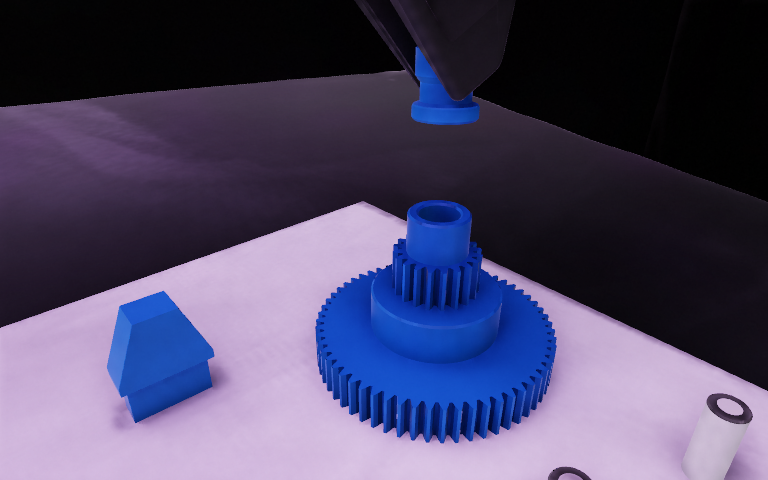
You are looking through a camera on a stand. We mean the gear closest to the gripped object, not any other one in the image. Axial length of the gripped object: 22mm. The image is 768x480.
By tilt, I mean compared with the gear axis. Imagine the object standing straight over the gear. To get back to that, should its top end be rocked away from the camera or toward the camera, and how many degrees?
Toward the camera, 5 degrees.
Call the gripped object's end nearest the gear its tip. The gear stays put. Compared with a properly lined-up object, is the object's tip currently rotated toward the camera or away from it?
The tip is rotated 5° toward the camera.
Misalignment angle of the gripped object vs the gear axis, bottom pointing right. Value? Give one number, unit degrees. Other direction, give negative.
1
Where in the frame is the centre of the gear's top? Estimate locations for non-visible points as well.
[439, 212]
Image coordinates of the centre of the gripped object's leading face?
[444, 119]
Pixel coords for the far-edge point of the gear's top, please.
[440, 199]
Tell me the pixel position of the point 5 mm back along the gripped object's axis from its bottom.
[445, 95]
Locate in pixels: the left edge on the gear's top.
[407, 210]
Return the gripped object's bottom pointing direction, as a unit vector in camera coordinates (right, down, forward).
[-0.01, 0.92, 0.38]
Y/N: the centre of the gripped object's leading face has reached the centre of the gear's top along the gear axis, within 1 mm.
no
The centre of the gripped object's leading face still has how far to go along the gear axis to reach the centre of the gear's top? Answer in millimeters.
22 mm
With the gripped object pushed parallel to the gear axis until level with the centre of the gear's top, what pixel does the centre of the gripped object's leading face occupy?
[438, 212]
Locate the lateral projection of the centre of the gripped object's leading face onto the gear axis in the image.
[445, 119]
